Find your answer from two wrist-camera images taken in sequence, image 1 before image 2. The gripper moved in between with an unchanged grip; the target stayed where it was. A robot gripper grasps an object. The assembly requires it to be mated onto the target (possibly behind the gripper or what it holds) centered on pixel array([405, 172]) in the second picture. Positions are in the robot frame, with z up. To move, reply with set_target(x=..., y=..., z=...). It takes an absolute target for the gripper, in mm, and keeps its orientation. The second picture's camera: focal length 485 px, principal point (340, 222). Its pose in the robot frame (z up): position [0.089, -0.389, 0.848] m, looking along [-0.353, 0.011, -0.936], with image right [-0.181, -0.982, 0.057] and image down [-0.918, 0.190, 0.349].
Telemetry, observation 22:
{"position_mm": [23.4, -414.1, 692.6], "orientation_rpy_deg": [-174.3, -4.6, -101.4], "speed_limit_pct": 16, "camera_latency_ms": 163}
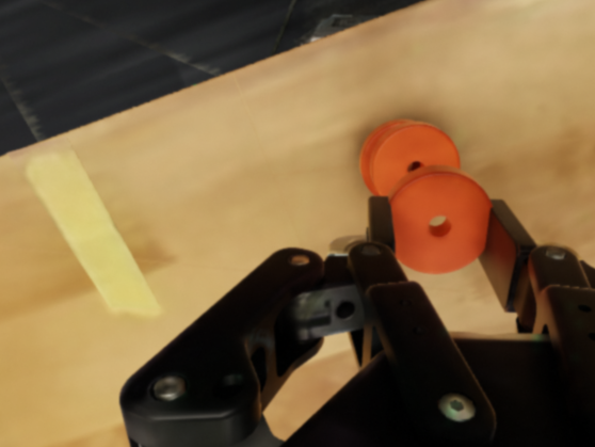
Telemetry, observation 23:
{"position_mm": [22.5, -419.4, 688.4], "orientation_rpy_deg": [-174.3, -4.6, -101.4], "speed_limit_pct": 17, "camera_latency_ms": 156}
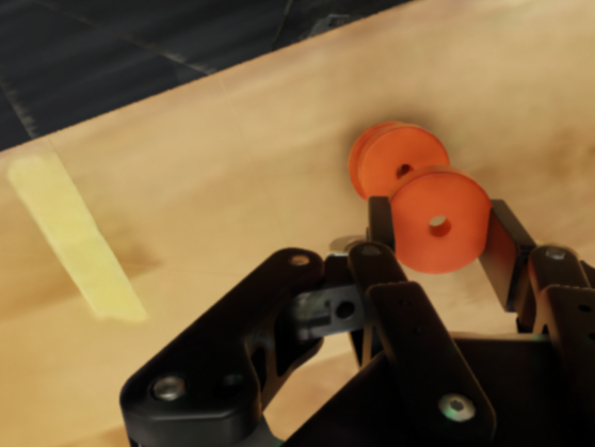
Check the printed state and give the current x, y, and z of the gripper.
[22.5, -419.4, 688.4]
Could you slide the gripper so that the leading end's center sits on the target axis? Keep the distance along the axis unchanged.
set_target(x=30.7, y=-415.9, z=688.4)
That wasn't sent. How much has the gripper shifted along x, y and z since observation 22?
[-0.9, -5.3, -4.2]
